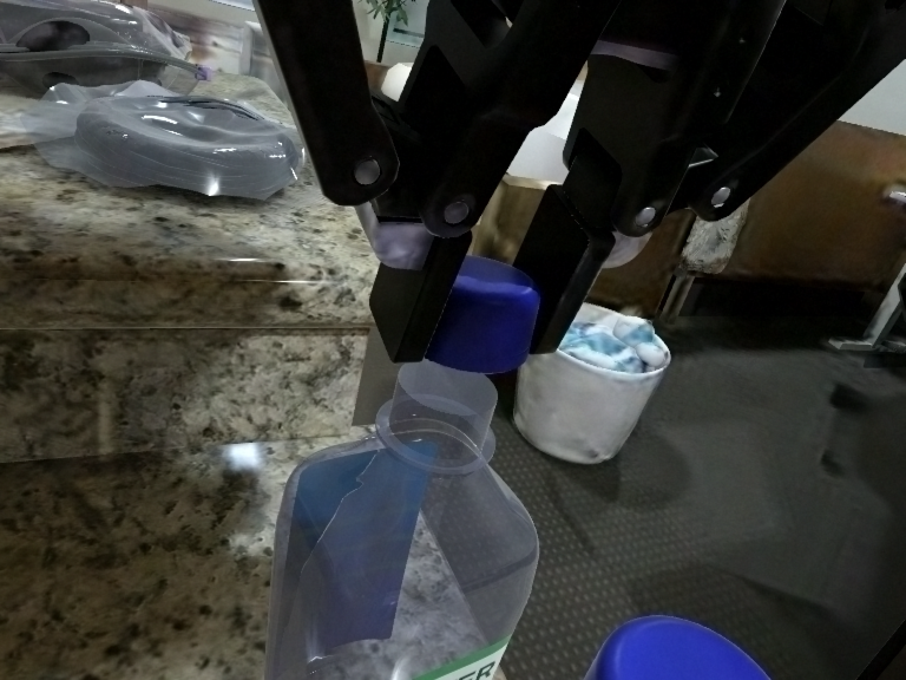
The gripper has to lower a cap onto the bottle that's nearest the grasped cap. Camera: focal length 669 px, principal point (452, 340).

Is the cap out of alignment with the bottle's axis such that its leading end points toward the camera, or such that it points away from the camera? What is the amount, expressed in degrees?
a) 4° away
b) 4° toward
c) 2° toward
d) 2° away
c
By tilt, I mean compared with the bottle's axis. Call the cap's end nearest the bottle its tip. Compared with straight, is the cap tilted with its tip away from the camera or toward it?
It's tilted with its tip toward the camera.
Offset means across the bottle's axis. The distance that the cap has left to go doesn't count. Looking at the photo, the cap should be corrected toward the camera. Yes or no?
Yes
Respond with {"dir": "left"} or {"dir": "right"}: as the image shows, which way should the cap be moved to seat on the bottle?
{"dir": "left"}
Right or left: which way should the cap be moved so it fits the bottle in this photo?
left
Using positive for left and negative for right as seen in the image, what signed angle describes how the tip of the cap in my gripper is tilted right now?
-3°
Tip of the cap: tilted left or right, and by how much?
Right by 3°
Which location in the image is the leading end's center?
(465, 343)
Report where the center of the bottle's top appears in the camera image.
(448, 384)
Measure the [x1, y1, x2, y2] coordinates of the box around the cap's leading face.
[403, 315, 527, 375]
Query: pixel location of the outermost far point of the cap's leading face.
(472, 318)
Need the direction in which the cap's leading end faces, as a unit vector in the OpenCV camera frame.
[-0.17, 0.88, 0.43]
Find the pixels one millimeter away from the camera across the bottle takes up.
2.1
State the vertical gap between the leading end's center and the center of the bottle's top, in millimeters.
12 mm
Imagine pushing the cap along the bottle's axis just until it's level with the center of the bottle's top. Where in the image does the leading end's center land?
(454, 382)
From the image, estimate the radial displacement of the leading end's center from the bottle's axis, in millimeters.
2 mm
